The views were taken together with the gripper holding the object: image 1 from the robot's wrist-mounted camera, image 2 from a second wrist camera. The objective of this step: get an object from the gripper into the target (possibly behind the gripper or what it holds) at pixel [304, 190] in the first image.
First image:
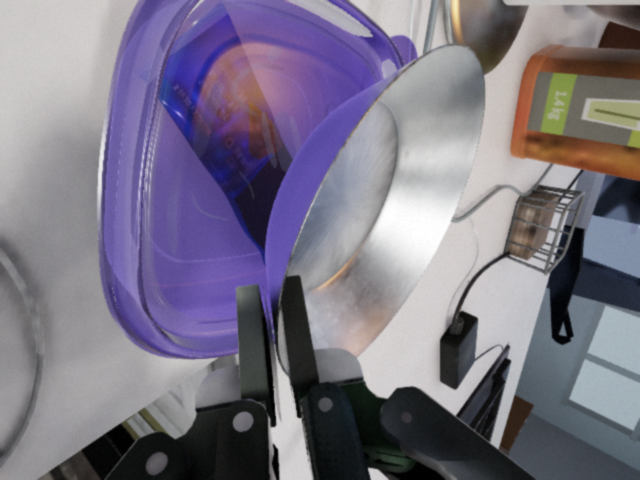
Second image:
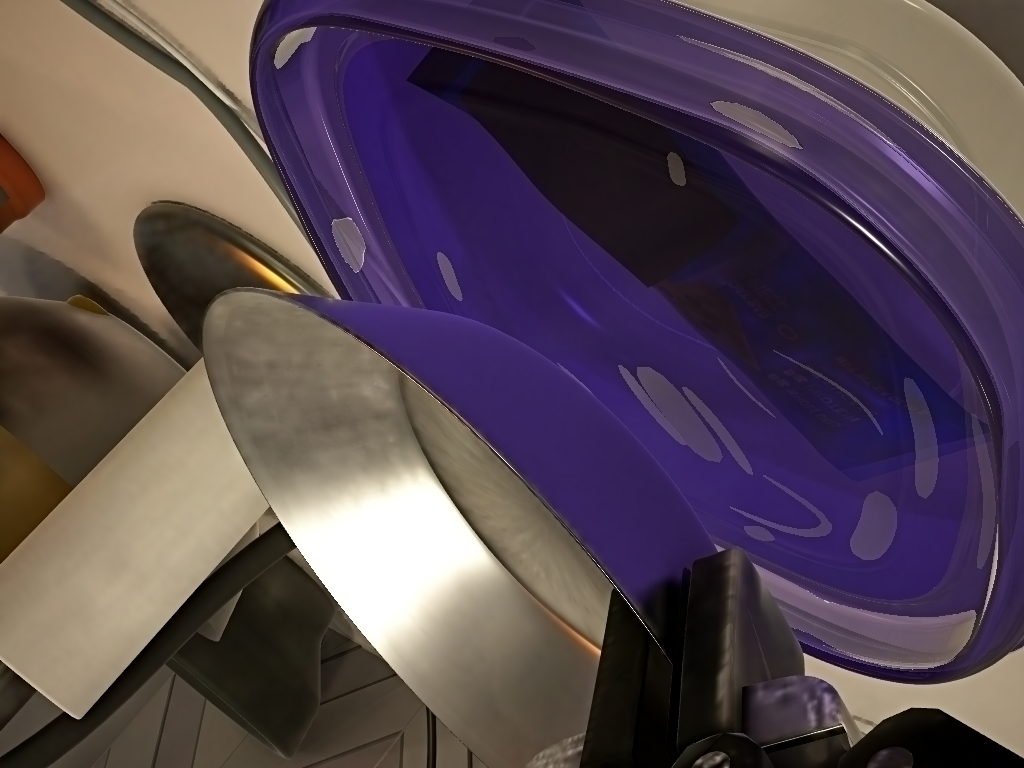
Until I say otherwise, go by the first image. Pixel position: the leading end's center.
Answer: (339, 202)
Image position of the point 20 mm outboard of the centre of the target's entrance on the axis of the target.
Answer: (337, 201)
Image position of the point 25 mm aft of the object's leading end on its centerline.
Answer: (390, 227)
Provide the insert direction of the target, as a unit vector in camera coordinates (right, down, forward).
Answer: [-0.74, -0.32, 0.59]
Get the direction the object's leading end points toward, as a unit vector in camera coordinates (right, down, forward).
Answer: [-0.77, -0.44, 0.46]
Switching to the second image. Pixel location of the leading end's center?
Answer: (558, 507)
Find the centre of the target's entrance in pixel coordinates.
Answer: (605, 387)
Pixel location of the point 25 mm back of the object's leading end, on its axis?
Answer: (461, 596)
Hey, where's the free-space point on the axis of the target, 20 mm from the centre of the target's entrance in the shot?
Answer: (545, 463)
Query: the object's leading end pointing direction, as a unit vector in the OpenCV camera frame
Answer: [0.70, -0.58, 0.42]
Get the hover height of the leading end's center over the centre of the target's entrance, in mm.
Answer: 26.0 mm
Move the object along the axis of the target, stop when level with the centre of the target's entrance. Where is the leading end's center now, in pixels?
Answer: (636, 406)
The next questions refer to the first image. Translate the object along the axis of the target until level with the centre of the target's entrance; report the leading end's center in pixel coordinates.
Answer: (294, 186)
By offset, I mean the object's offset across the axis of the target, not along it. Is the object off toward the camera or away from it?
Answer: toward
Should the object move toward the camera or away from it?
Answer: away
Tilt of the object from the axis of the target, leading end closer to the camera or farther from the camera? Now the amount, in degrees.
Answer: closer, 7°
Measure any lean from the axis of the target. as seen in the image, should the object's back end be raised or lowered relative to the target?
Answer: it should be raised.
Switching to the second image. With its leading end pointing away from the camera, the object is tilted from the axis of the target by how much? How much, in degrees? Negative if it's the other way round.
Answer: 4
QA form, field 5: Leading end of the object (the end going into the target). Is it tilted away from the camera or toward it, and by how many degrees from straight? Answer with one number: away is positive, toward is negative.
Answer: 4°
